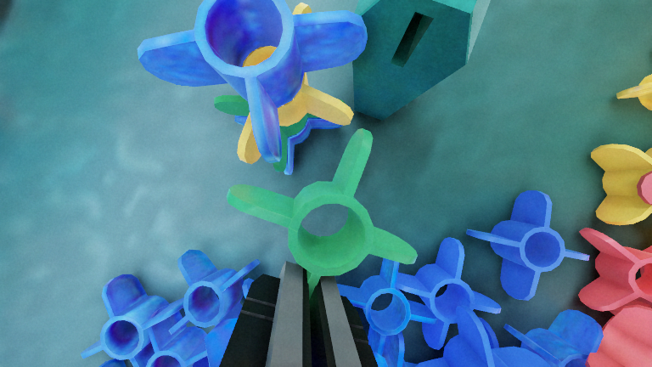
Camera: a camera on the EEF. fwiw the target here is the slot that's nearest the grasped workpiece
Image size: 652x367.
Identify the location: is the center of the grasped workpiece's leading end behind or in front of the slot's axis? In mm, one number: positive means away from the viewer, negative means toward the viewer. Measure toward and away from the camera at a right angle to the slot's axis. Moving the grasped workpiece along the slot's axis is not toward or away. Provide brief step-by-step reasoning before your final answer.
Leading end at (364, 130), slot at (408, 44)
Gap along the axis ≈ 27.9 mm
Pushed straight in, it lands at (399, 35)
Its miss has a component of 5.8 px toward the viewer
Scale that way ≈ 2.63 px/mm
Offset = 5.8 / 2.63 = 2.2 mm
=> -2.2

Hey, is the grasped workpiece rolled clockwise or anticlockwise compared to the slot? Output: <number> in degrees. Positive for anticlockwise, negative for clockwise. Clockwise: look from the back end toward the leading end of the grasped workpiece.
-11

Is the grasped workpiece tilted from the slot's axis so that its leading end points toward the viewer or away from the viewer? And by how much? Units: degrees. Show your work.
Leading end at (364, 130)
30 mm back along its center line: (324, 228)
If it were straight, that would be at (326, 232)
The difference has a component of 2.6 px away from the viewer
At about 0.71 px/mm, that's 2.6 / 0.71 = 3.7 mm
Its back end leans asin(3.7 / 30) = 7° that way, so its leading end points toward the viewer
=> toward, 7 deg
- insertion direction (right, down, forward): [0.35, -0.94, 0.00]
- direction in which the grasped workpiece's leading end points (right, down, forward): [0.36, -0.92, -0.12]
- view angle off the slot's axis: 54 deg
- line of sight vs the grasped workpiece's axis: 81 deg
